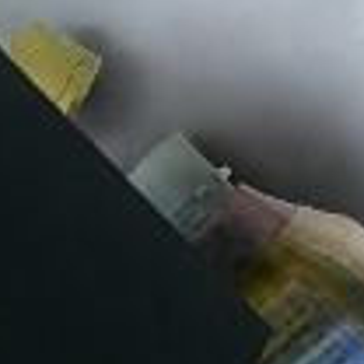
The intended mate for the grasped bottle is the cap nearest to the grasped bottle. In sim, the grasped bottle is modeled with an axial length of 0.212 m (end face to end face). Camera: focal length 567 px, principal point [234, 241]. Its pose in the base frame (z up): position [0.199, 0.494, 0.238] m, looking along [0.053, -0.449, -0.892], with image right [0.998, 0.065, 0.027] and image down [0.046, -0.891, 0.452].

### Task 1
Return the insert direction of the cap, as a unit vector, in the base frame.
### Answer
[-0.86, 0.50, 0.00]
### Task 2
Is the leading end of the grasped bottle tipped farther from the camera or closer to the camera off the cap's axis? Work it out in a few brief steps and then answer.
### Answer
If it were straight, the grasped bottle would be seen about 94° from end-on
It's seen about 79° from end-on
Its tail end leans 94 - 79 = 15° closer to the camera, so its leading end points farther from the camera
=> Farther
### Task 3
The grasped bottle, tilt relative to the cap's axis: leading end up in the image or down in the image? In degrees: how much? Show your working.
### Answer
Leading end at [150, 161]
50 mm back along its center line: [262, 275]
If it were straight, that would be at [279, 239]
The difference has a component of 37.2 px down in the image
At about 3.07 px/mm, that's 37.2 / 3.07 = 12.1 mm
Its tail end leans asin(12.1 / 50) = 14° that way, so its leading end points up in the image
=> Up, 14°
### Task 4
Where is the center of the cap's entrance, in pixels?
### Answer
[74, 106]
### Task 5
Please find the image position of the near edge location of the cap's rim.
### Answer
[70, 103]
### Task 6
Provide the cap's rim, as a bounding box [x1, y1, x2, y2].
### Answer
[50, 66, 97, 145]
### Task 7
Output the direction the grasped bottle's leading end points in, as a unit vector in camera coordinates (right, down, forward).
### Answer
[-0.70, -0.71, -0.01]
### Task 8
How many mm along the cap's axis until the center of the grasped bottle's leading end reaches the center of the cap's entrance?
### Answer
26.8 mm
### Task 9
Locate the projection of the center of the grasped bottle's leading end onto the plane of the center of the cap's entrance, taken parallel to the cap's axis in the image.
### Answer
[72, 114]
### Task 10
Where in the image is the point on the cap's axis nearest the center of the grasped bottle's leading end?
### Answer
[156, 156]
